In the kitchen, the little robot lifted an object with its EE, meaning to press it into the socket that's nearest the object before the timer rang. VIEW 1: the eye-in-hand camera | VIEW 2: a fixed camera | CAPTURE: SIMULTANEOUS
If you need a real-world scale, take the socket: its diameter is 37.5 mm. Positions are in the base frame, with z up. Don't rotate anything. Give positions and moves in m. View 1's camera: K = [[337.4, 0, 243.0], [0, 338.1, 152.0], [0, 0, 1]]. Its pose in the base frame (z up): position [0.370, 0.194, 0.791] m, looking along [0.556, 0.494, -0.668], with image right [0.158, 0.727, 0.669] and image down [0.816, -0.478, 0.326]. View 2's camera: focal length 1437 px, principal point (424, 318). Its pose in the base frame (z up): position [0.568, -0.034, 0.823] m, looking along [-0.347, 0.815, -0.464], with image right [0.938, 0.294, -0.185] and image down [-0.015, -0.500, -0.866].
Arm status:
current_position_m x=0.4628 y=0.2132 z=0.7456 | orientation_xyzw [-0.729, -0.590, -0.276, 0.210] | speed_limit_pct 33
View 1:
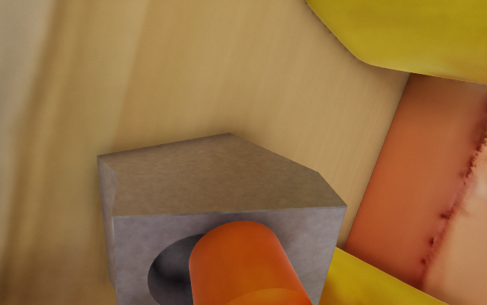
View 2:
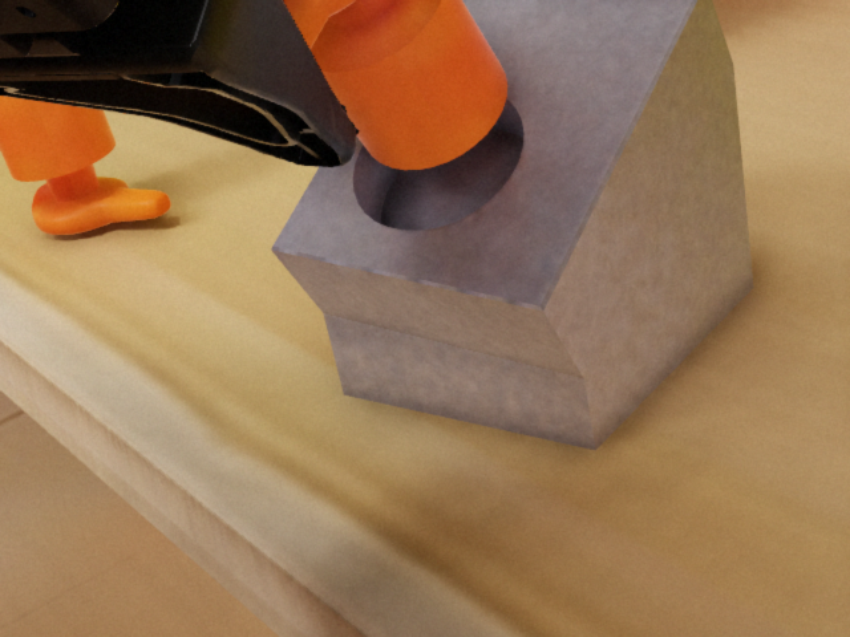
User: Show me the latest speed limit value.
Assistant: 33%

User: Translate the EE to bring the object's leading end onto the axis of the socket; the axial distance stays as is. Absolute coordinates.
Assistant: x=0.4660 y=0.2013 z=0.7396
